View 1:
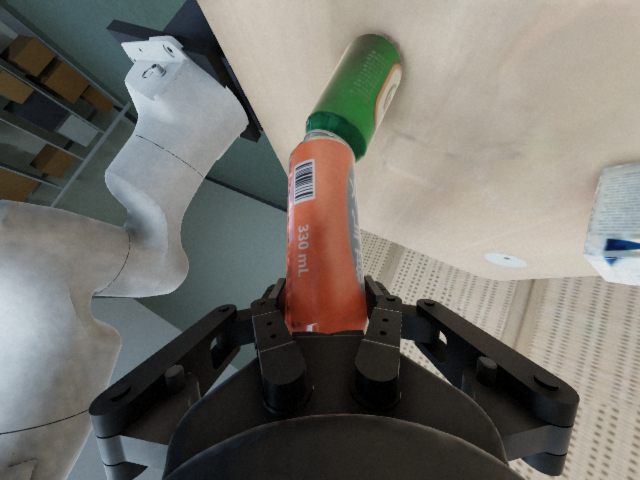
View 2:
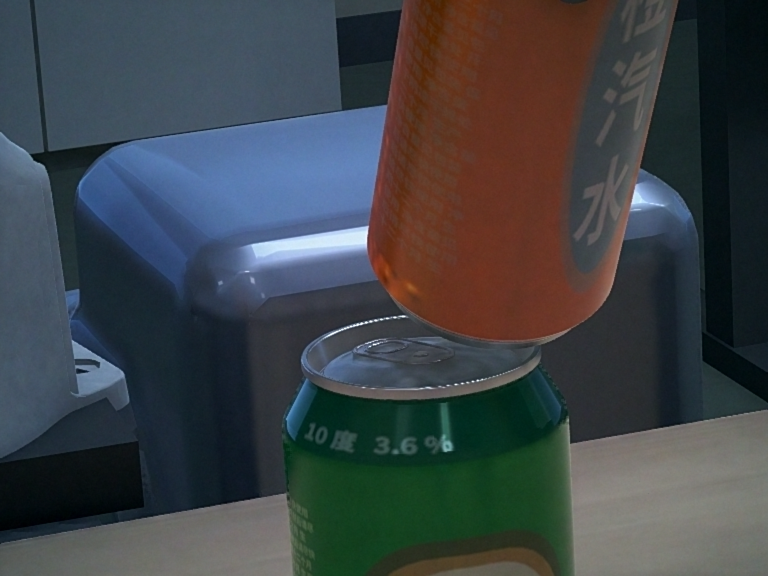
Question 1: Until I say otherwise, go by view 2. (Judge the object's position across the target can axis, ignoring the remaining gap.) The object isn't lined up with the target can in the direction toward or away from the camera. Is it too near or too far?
Too far
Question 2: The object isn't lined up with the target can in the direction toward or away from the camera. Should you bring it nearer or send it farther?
Nearer
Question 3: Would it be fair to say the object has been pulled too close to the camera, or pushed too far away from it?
pushed
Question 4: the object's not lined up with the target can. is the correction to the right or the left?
to the left
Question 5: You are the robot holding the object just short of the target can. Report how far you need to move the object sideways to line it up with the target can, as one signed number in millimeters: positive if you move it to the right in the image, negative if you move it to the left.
-16 mm
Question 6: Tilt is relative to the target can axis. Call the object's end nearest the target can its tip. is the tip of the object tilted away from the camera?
yes
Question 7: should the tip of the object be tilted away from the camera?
no
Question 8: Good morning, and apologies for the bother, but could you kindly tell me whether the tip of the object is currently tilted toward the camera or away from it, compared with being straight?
Away
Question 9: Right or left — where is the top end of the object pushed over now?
It is pushed over to the right.
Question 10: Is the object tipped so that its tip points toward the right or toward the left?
Its tip points toward the left.
